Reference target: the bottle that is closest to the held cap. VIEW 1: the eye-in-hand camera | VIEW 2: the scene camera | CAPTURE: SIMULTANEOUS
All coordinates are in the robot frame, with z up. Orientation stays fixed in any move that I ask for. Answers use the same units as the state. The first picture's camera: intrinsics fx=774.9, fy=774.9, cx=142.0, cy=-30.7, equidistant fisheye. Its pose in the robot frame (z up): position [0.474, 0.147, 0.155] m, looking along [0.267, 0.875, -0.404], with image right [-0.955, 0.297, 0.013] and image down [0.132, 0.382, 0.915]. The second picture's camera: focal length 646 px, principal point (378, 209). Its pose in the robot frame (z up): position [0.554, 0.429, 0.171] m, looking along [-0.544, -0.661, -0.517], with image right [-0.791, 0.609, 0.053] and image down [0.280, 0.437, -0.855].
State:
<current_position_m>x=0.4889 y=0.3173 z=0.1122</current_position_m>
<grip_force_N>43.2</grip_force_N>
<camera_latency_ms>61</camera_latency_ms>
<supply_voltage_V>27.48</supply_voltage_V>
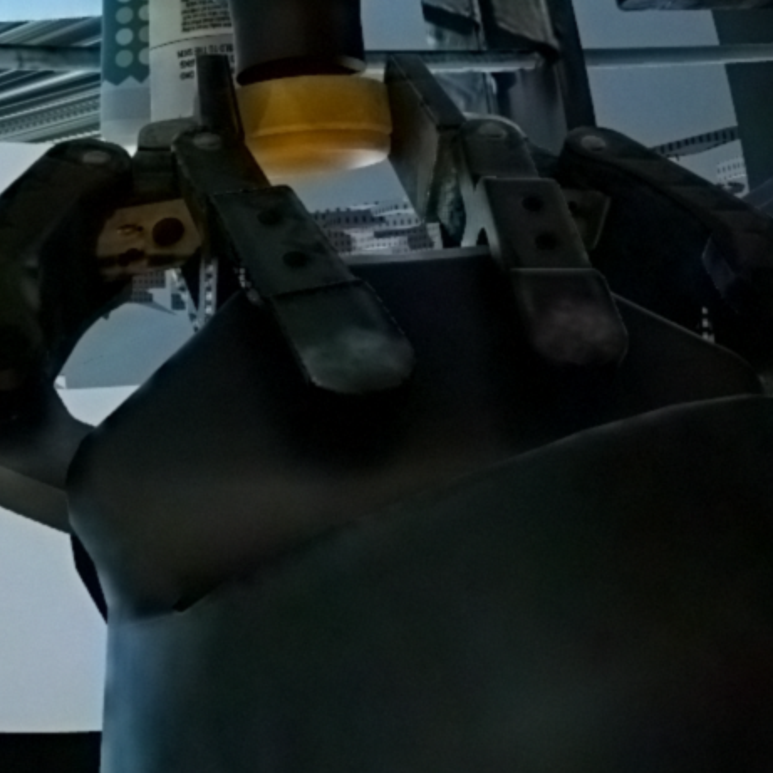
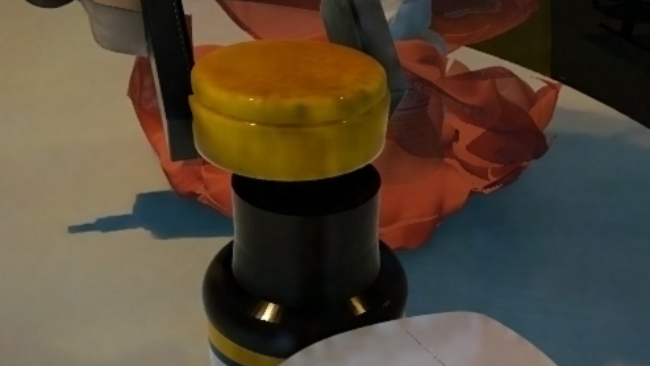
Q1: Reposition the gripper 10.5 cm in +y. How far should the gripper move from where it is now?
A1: x=0.0000 y=0.1050 z=0.0000
